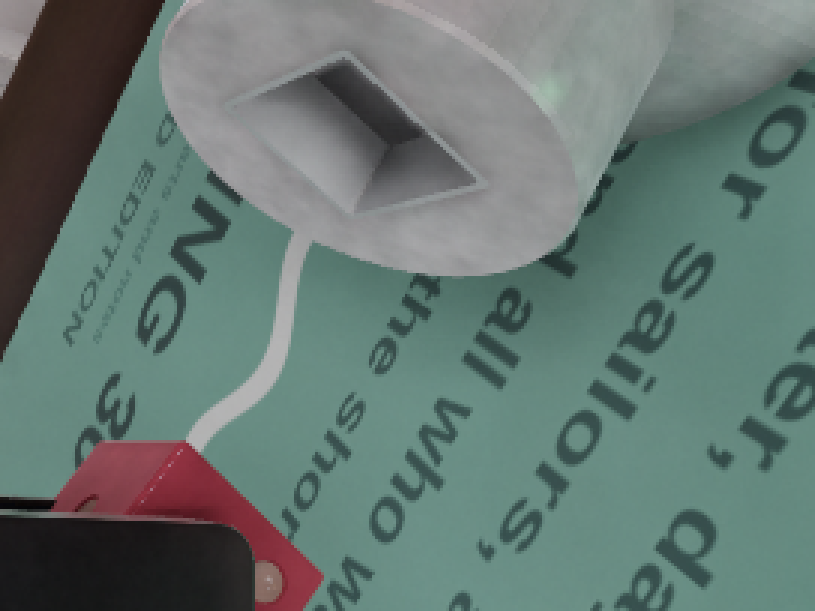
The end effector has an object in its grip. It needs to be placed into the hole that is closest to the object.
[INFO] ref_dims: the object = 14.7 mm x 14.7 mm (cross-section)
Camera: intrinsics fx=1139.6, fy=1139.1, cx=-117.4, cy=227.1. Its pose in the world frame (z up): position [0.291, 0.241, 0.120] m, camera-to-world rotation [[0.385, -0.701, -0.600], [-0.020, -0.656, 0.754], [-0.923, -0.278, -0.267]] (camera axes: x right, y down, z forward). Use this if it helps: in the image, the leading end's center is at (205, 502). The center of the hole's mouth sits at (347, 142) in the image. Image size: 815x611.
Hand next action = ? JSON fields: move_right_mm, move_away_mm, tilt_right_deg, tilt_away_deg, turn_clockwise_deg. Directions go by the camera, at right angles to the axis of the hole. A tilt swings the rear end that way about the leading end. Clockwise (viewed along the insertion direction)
{"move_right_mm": -5.1, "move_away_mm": -1.8, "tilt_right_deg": 5, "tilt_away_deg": 1, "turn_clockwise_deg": 3}

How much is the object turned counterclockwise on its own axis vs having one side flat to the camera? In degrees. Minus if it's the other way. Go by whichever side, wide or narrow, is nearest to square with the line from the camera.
-24.3

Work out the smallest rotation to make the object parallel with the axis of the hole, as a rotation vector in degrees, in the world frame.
[5, -3, 1]

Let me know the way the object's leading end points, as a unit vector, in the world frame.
[0.56, 0.67, -0.49]
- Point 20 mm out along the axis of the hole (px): (237, 320)
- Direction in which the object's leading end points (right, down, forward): [0.65, -0.70, 0.30]
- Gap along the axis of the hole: 34.1 mm
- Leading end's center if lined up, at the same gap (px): (151, 460)
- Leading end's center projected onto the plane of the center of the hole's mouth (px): (396, 179)
